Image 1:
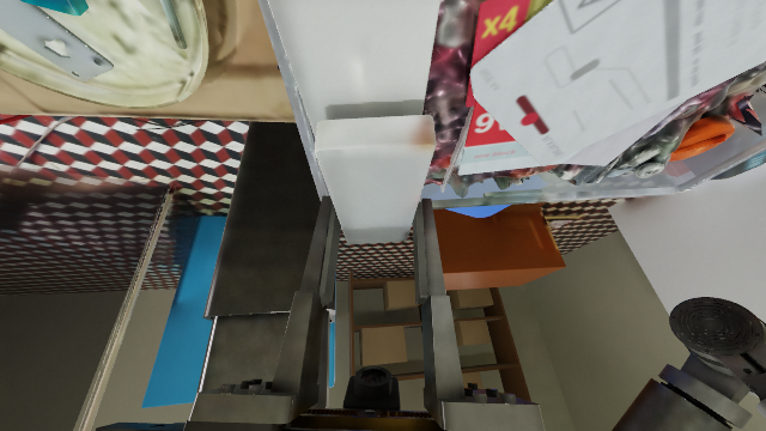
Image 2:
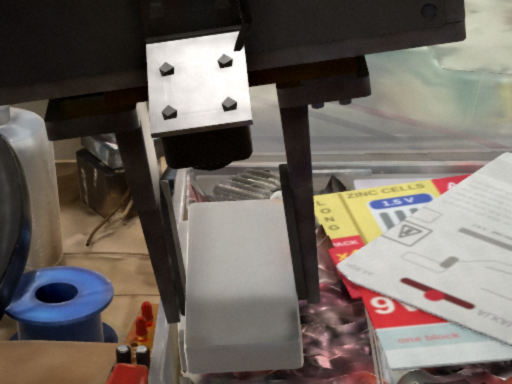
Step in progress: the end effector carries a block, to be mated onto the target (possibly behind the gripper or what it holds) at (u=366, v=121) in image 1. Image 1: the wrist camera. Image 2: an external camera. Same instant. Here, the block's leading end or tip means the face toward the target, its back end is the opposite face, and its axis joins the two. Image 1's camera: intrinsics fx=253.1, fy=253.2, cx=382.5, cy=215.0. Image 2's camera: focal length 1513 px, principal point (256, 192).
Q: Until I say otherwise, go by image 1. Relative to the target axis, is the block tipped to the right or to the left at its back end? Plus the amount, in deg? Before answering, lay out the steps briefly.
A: Leading end at (376, 190)
10 mm back along its center line: (378, 210)
If it were straight, that would be at (378, 209)
The difference has a component of 0.2 px to the left
At about 2.33 px/mm, that's 0.2 / 2.33 = 0.1 mm
Its back end leans asin(0.1 / 10) = 1° that way, so its leading end points to the right
So: Left, 1°
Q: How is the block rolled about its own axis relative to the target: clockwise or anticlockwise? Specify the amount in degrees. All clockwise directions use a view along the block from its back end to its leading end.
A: Clockwise, 1°
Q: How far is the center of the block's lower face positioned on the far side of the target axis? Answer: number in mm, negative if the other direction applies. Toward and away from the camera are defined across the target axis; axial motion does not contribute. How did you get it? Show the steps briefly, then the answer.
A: Image 1: leading end at (376, 190), target at (366, 121)
Image 2: leading end at (243, 292), target at (235, 272)
Let g be the gap along the axis, d the offset away from image 1's camera, and s the offset to the right in image 1
s ≈ 1.9 mm
In image 1 it looks 29.1 mm out along the axis: 0.66 g + 0.75 d - 0.01 s = 29.1
In image 2 it looks -6.7 mm out along the axis: 0.86 g - 0.5 d + 0.01 s = -6.7
Solving: g = 9.8 mm, d = 30.2 mm
So: 30.2
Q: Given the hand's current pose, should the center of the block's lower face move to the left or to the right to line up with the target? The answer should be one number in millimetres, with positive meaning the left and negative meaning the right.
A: 1.9
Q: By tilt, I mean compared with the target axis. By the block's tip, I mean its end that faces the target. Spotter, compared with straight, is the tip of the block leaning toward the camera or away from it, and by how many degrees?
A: Toward the camera, 4°
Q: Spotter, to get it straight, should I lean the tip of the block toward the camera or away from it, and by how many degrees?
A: Away from the camera, 4°
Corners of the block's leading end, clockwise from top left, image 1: (314, 119), (434, 114), (406, 224), (347, 228)
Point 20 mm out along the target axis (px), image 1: (369, 164)
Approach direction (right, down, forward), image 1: [-0.08, -0.88, 0.47]
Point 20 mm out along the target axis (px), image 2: (233, 221)
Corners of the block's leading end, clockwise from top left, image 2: (191, 226), (292, 222), (303, 369), (186, 374)
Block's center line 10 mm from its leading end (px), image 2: (242, 267)
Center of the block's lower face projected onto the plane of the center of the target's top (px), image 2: (244, 317)
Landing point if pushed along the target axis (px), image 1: (375, 172)
